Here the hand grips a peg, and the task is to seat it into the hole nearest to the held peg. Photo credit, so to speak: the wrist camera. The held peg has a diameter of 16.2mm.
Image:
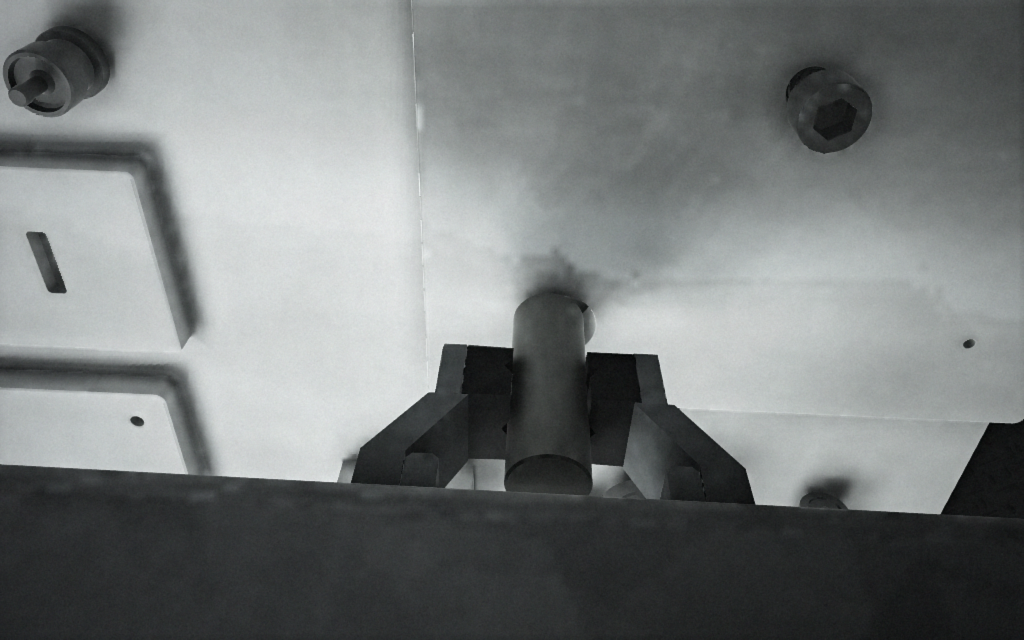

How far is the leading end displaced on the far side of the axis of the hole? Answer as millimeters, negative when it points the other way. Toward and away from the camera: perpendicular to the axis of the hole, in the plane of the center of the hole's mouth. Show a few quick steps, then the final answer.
Leading end at x=548, y=320, hole at x=560, y=325
Gap along the axis ≈ 2.3 mm
Pushed straight in, it lands at x=548, y=314
Its miss has a component of 11.4 px to the near side
Scale that way ≈ 3.44 px/mm
Offset = 11.4 / 3.44 = 3.3 mm
Answer: -3.3
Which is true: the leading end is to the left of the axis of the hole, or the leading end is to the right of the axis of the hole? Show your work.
Leading end at x=548, y=320, hole at x=560, y=325
Gap along the axis ≈ 2.3 mm
Pushed straight in, it lands at x=548, y=314
Its miss has a component of 11.6 px left
Scale that way ≈ 4.25 px/mm
Offset = 11.6 / 4.25 = 2.7 mm
Answer: Left
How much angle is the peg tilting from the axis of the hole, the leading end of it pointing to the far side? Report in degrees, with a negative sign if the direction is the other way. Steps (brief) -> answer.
Leading end at x=548, y=320
30 mm back along its center line: x=548, y=412
If it were straight, that would be at x=548, y=407
The difference has a component of 4.8 px to the far side
At about 3.7 px/mm, that's 4.8 / 3.7 = 1.3 mm
Its back end leans asin(1.3 / 30) = 2° that way, so its leading end points to the near side
Answer: -2
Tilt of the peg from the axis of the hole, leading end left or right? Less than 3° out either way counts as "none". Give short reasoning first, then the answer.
Leading end at x=548, y=320
30 mm back along its center line: x=548, y=412
If it were straight, that would be at x=548, y=407
The difference has a component of 0.8 px left
At about 4.98 px/mm, that's 0.8 / 4.98 = 0.2 mm
Its back end leans asin(0.2 / 30) = 0° that way
Answer: none
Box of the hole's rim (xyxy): [524, 296, 595, 353]
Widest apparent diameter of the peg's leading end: 70 px
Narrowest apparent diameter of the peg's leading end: 54 px
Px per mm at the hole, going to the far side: 3.4
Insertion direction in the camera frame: [0.03, -0.59, 0.81]
